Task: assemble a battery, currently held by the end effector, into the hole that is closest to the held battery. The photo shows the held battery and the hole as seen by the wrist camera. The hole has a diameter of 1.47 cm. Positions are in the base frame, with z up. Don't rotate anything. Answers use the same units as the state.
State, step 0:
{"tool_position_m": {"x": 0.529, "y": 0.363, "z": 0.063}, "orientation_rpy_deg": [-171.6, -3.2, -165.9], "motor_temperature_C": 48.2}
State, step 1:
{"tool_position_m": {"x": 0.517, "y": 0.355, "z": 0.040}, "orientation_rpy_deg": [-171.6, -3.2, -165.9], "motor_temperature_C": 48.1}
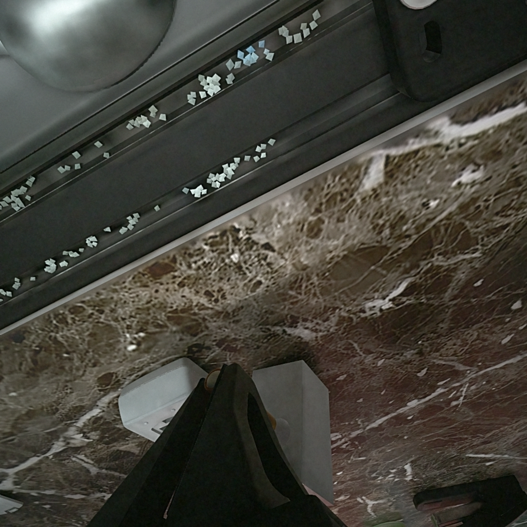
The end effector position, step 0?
{"x": 0.529, "y": 0.363, "z": 0.063}
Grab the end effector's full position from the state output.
{"x": 0.517, "y": 0.355, "z": 0.040}
